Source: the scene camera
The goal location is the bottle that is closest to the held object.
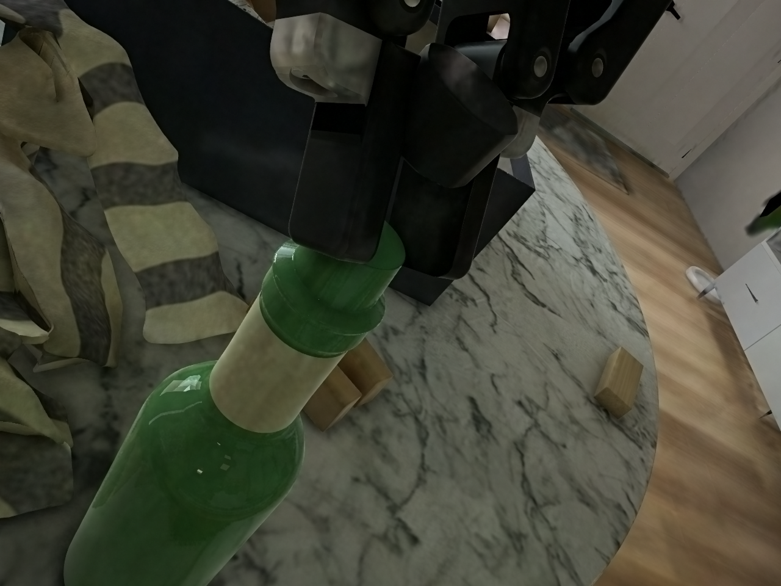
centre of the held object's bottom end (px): (423, 143)
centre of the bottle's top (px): (365, 234)
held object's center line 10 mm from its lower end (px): (457, 106)
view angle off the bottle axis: 59°
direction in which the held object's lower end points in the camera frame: [-0.61, 0.54, 0.59]
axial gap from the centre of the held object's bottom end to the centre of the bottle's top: 22.2 mm
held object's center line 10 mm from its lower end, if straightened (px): (452, 100)
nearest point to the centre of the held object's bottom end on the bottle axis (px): (422, 151)

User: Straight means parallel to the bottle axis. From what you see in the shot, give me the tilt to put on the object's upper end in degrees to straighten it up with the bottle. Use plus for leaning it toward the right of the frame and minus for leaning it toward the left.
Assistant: -8°

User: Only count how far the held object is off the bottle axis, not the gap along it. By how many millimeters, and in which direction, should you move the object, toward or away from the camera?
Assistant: 3.3 mm toward the camera

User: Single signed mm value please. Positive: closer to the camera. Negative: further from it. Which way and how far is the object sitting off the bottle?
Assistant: -3.3

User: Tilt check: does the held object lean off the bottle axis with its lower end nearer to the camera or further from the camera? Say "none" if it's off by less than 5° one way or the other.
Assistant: none

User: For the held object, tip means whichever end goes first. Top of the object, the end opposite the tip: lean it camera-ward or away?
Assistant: Away
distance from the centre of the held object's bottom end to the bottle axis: 3.4 mm
